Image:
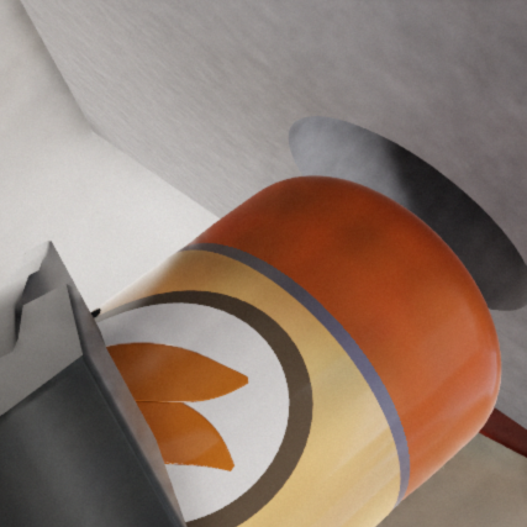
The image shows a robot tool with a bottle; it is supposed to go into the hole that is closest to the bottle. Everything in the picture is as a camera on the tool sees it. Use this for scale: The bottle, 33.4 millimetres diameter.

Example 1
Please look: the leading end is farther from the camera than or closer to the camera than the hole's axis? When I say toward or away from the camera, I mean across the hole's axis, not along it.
Closer

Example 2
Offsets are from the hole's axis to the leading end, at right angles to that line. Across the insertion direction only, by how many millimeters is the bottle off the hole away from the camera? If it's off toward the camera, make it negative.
-14 mm

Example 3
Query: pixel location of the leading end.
[379, 298]

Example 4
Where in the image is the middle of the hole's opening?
[403, 216]

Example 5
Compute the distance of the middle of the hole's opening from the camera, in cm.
13.2 cm

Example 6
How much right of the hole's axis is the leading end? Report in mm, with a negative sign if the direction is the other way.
4

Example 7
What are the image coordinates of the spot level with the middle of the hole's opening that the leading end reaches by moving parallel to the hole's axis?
[461, 202]

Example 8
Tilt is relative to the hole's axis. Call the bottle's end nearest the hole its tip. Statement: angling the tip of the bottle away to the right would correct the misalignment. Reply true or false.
false

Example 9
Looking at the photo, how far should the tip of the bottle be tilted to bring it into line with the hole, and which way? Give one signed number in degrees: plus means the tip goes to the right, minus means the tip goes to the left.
-9°

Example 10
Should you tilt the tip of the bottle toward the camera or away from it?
toward

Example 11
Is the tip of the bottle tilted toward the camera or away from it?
away
